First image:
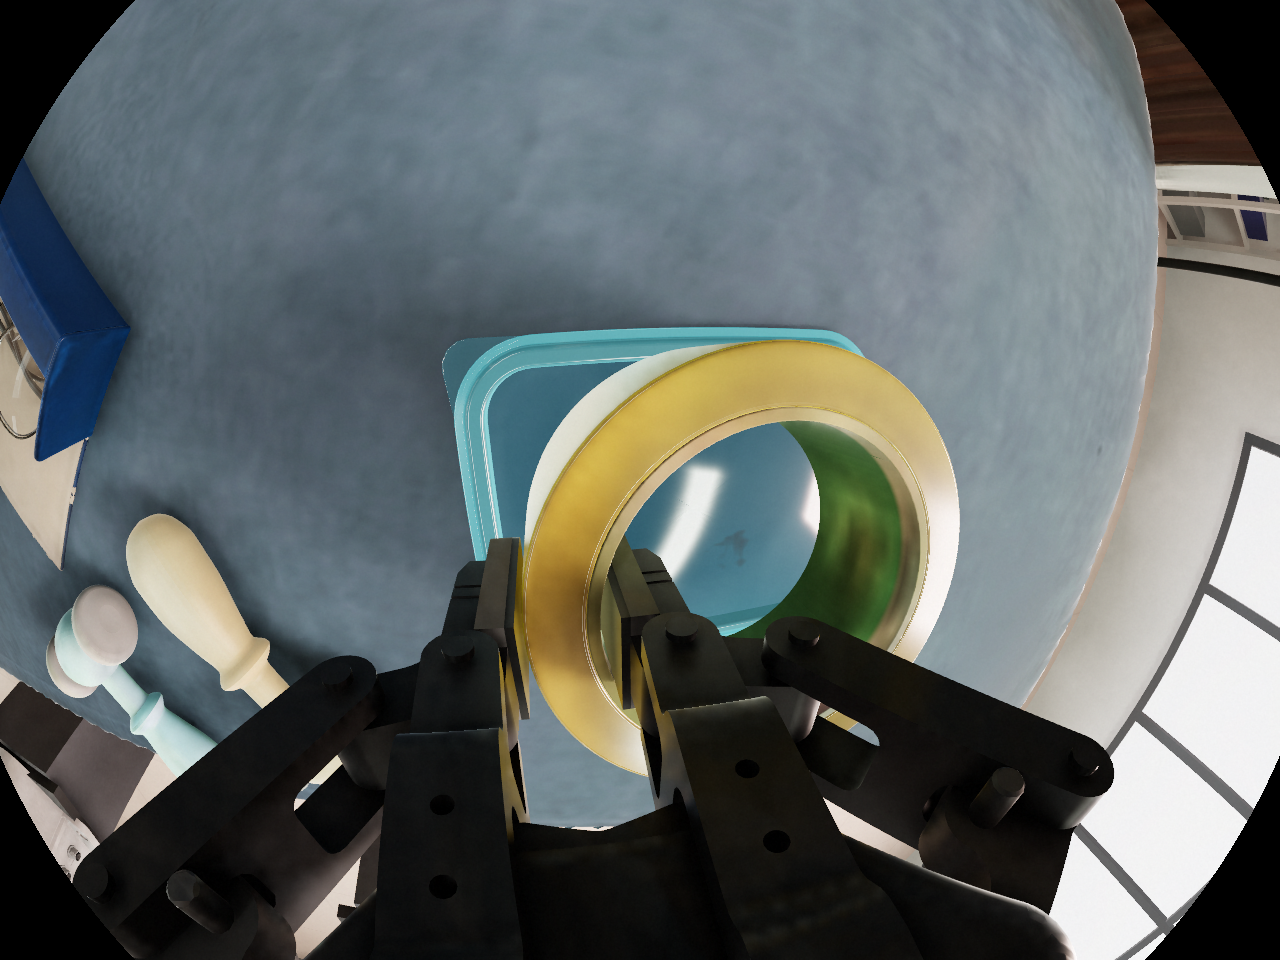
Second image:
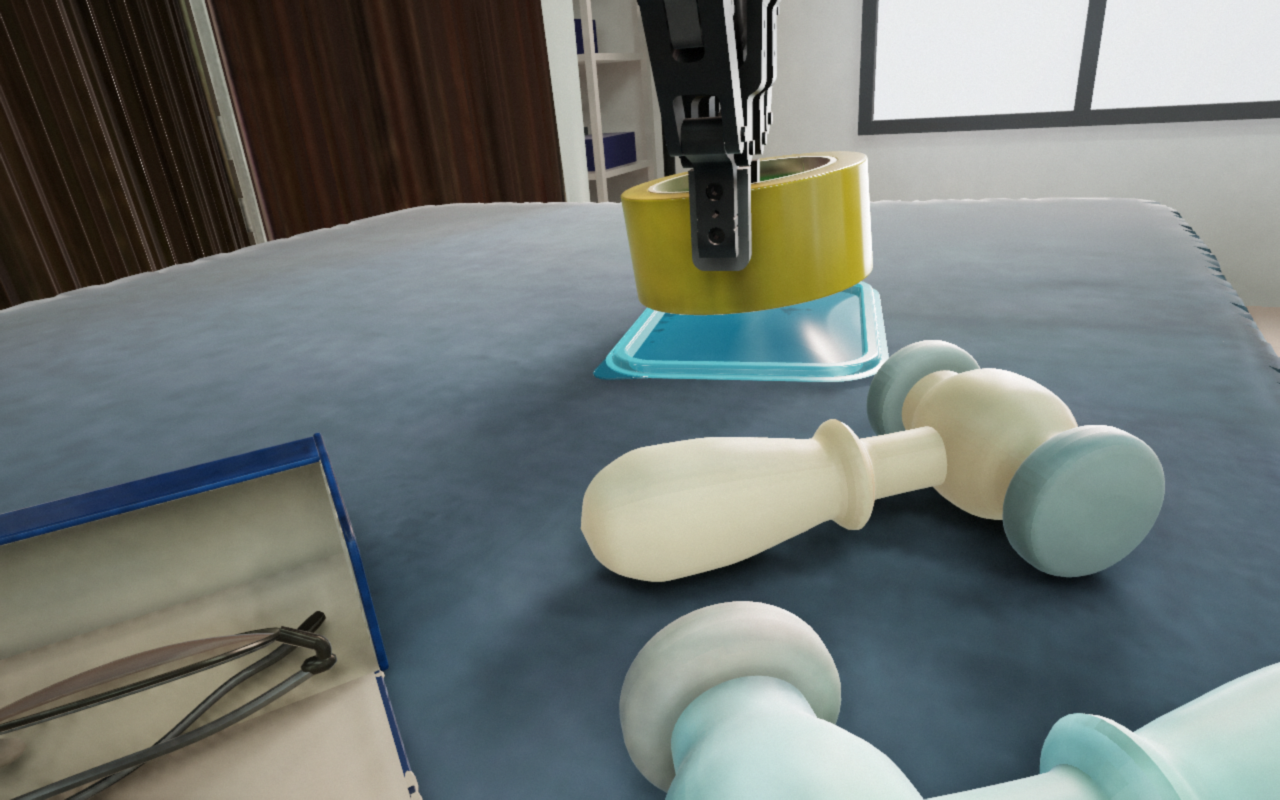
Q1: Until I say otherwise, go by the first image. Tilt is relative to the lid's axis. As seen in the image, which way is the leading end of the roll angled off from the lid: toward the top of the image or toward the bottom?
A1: bottom
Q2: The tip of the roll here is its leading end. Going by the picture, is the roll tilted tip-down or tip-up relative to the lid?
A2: tip-down
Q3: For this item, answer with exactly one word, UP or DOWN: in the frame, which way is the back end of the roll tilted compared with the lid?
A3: UP
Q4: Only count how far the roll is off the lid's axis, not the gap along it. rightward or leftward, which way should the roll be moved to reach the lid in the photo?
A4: rightward
